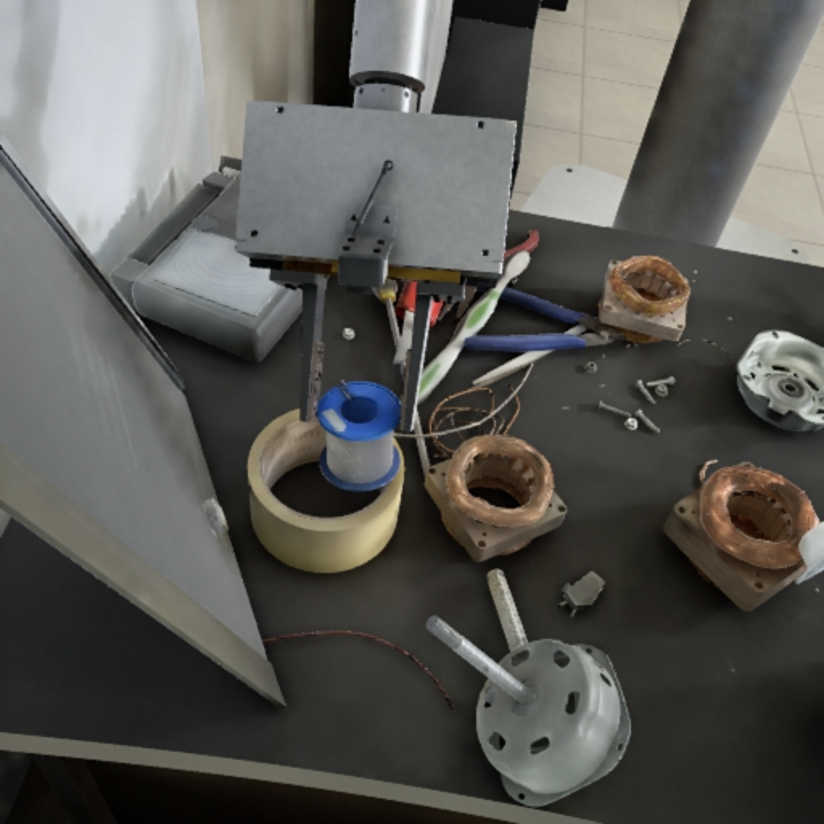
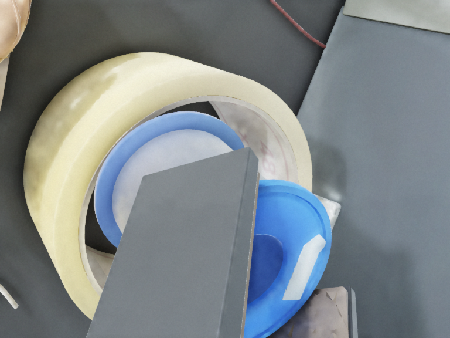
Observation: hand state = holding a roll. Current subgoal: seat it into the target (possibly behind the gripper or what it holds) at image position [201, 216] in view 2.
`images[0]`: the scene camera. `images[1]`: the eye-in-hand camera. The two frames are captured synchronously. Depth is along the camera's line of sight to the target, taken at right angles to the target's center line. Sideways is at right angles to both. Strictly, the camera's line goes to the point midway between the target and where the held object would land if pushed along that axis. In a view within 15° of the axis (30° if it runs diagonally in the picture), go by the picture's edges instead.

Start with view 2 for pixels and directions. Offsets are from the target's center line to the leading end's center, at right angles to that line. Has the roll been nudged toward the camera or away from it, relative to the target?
Toward it
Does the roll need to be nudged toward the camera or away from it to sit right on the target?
Away from it
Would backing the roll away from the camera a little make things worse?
No
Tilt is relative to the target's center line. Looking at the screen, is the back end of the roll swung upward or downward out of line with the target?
downward
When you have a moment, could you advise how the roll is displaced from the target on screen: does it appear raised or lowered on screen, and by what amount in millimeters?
Raised, 2 mm
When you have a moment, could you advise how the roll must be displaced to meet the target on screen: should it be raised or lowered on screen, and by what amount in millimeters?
Lowered, 2 mm
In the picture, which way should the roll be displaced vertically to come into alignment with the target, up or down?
Down
